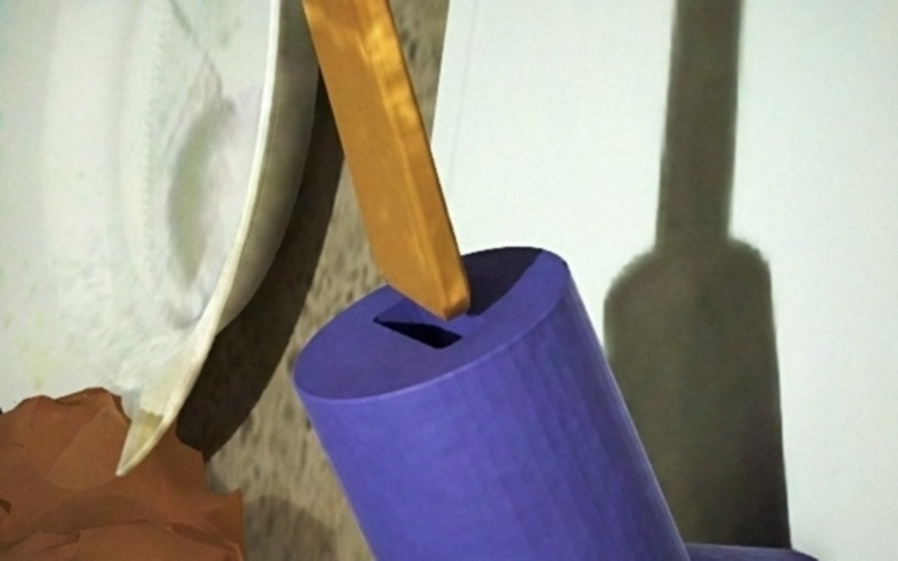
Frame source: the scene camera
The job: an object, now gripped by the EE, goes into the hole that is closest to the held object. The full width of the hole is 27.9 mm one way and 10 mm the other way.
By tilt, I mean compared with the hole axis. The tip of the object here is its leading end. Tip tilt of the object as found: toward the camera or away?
As found, the tip is tilted 9° away from the camera.
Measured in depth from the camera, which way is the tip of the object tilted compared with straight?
Away from the camera
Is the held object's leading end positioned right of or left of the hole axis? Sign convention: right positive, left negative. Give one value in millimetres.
1.4
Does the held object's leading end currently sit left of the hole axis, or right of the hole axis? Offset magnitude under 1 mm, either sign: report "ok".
Right
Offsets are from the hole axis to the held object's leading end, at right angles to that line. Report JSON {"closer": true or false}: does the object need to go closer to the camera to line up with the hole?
{"closer": false}
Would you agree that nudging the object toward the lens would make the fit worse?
Yes
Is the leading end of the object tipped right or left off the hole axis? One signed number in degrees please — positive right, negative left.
-7
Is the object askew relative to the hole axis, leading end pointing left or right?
Left
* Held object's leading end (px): (427, 296)
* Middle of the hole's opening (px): (428, 320)
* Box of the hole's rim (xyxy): [369, 291, 491, 350]
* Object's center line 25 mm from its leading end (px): (390, 167)
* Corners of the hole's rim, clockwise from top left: (369, 320), (417, 291), (491, 320), (441, 350)
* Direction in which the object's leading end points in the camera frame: [0.23, 0.84, 0.49]
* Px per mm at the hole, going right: 6.0
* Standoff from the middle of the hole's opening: 4.5 mm
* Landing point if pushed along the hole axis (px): (437, 319)
